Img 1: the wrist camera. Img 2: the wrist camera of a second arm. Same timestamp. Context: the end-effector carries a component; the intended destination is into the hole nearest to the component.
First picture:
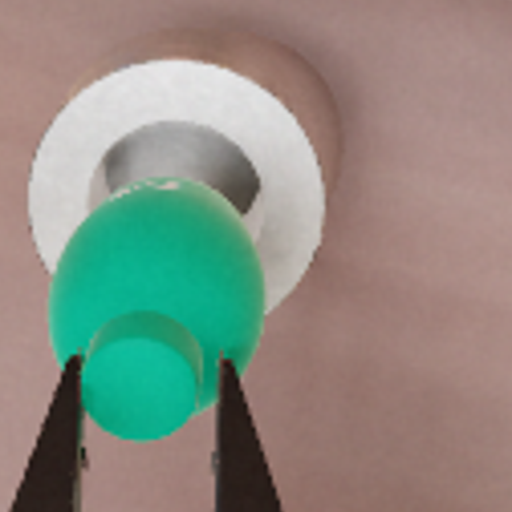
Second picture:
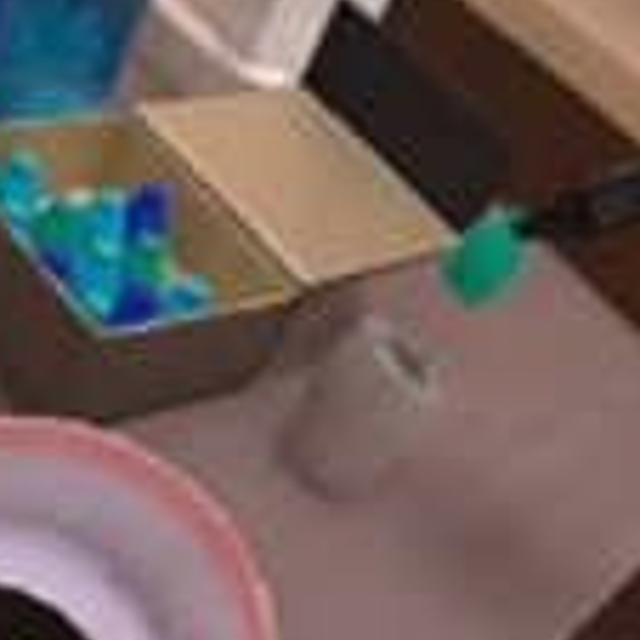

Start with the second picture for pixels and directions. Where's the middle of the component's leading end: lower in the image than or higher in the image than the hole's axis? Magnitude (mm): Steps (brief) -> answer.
Leading end at (457, 287), hole at (405, 359)
Gap along the axis ≈ 36.8 mm
Pushed straight in, it lands at (398, 350)
Its miss has a component of 11.1 px toward the top of the picture
Scale that way ≈ 2.37 px/mm
Offset = 11.1 / 2.37 = 4.7 mm
=> higher, 4.7 mm
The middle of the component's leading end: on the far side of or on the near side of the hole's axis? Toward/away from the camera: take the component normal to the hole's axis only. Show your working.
The second picture: leading end at (457, 287), hole at (405, 359)
The first picture: leading end at (167, 254), hole at (175, 206)
Let g be the gap along the axis, d the offset away from the second picture's camera, and s the offset downward in the second picture
s ≈ -4.7 mm
In the second picture it looks 35.9 mm out along the axis: 0.97 g + 0.26 d = 35.9
In the first picture it looks 0.3 mm across the axis (right is positive): 0.98 d + 0.19 s = 0.3
Solving: g = 36.7 mm, d = 1.2 mm
=> far side
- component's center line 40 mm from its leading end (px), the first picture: (139, 388)
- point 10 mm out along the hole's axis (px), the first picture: (171, 225)
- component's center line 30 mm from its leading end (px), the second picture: (507, 236)
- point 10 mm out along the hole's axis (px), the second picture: (421, 342)
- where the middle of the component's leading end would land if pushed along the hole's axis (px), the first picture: (183, 178)
